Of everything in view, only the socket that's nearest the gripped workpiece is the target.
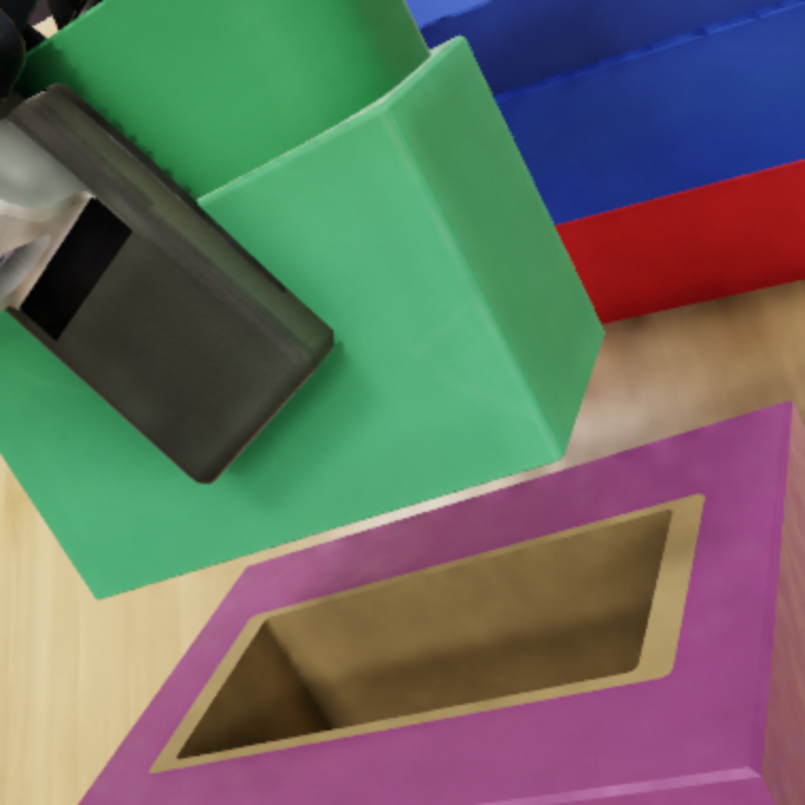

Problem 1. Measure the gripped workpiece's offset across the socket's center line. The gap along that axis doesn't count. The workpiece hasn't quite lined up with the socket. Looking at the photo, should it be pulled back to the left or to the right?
It should be pulled back to the left.

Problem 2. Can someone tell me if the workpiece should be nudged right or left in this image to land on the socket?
It should be nudged left.

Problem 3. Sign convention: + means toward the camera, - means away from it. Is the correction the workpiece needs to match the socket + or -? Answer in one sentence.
The correction is -.
